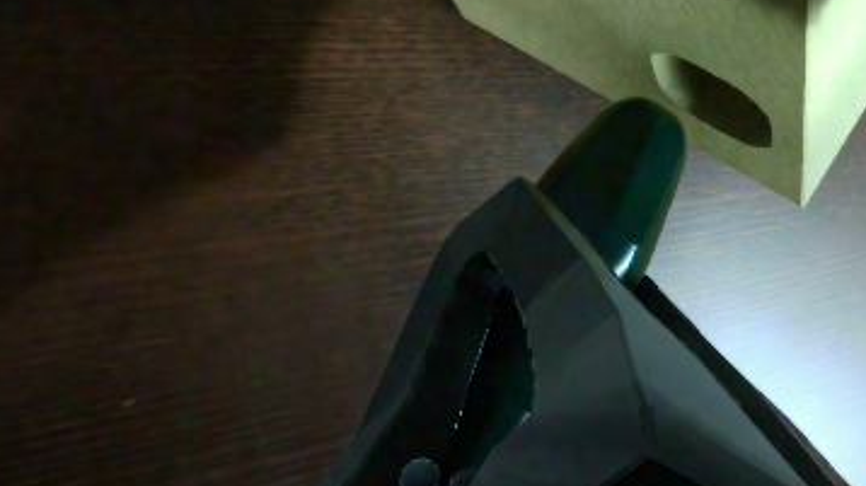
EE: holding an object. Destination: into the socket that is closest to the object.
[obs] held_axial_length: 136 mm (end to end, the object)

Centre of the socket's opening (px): (711, 101)
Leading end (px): (658, 107)
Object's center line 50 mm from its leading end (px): (488, 409)
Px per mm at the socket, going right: 6.8
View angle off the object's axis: 69°
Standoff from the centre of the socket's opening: 0.0029 m
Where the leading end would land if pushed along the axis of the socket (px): (668, 92)
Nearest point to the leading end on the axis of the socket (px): (701, 117)
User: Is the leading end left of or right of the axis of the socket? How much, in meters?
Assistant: Left, 0.0061 m
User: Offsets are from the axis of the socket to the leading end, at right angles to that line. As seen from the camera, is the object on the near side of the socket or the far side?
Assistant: far
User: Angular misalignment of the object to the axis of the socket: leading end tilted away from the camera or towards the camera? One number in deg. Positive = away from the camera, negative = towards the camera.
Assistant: +5
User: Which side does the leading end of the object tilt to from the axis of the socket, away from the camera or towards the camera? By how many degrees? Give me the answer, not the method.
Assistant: Away, 5°
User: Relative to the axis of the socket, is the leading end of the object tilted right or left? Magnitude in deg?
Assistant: Left, 5°
